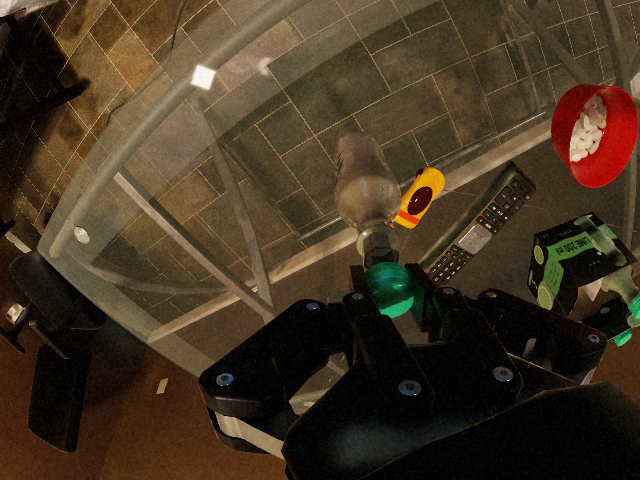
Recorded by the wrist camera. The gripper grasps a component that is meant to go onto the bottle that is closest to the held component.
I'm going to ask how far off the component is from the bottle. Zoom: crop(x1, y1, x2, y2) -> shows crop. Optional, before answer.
crop(330, 220, 430, 320)
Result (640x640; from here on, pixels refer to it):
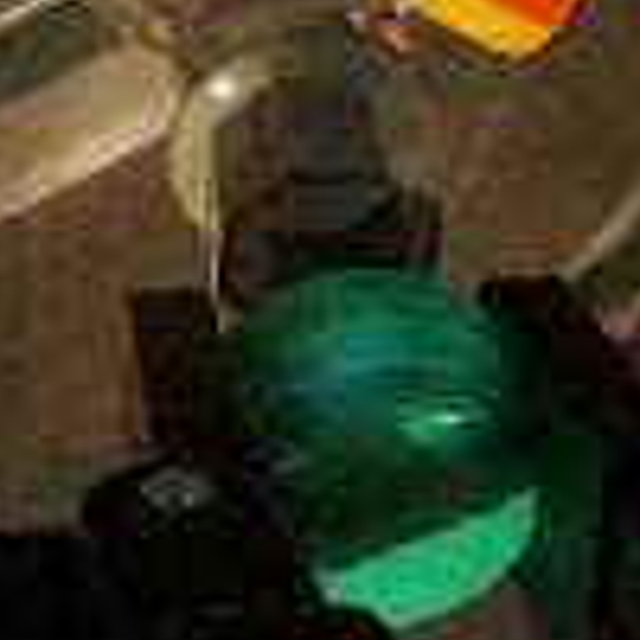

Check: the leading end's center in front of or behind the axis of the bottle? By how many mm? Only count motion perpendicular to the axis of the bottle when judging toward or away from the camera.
behind, 3.1 mm

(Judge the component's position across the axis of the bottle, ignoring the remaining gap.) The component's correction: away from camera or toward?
Toward the camera.
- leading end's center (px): [352, 383]
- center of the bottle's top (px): [329, 259]
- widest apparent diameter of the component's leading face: 311 px
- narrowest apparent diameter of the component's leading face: 221 px
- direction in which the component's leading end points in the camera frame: [0.01, -0.59, 0.81]
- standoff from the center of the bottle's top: 12.2 mm
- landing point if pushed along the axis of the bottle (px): [334, 285]
